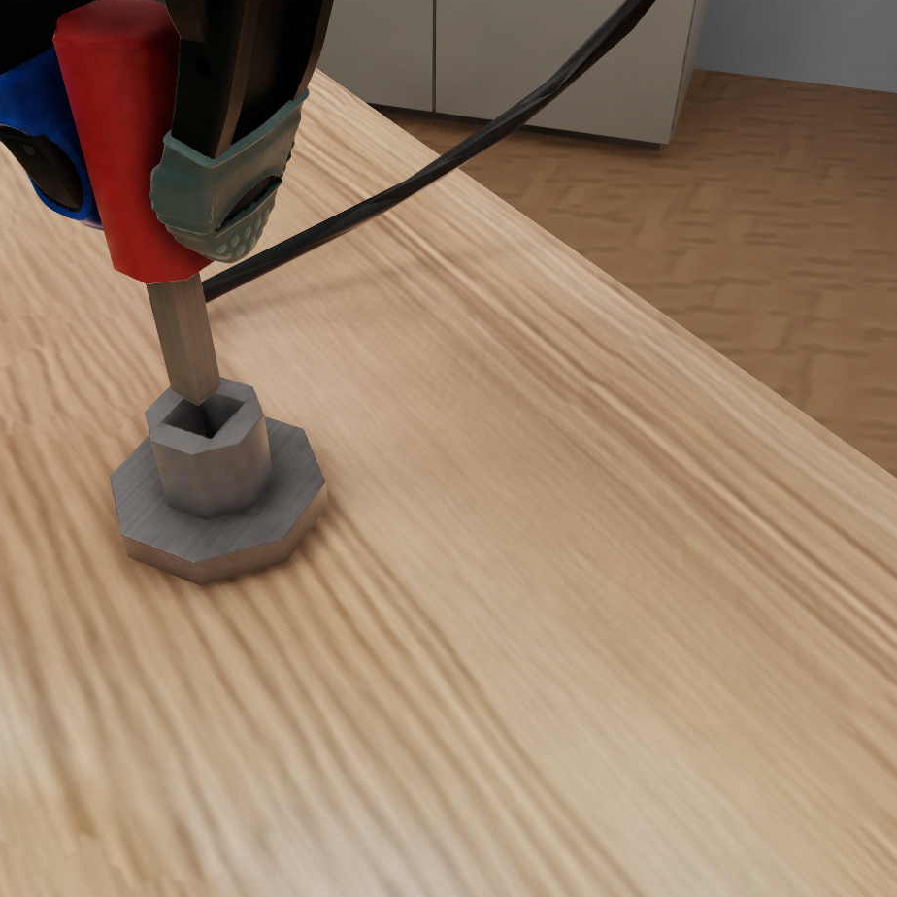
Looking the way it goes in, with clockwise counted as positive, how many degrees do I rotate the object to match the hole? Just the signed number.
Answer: -11
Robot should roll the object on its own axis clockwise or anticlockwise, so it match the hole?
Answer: anticlockwise
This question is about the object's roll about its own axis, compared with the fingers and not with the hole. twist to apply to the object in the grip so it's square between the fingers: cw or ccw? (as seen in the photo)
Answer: ccw
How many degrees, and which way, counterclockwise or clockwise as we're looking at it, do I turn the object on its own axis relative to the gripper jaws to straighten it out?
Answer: 10 degrees counterclockwise
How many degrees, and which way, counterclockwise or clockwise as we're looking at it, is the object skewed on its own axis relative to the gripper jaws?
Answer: 10 degrees clockwise
